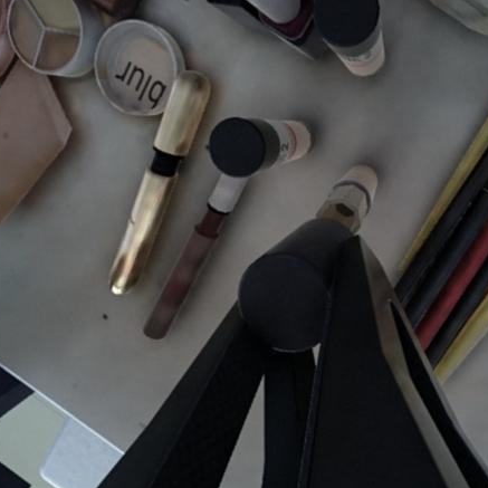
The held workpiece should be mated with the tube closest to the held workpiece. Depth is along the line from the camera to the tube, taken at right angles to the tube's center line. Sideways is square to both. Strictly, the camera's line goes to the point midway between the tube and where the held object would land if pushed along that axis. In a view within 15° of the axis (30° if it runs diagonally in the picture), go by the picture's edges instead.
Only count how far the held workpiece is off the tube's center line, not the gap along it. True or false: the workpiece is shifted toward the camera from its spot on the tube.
False
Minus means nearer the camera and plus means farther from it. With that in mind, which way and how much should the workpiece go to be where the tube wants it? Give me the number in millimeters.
-3.4 mm
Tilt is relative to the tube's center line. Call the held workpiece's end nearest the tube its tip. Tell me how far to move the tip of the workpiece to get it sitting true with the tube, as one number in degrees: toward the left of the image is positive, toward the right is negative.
4°
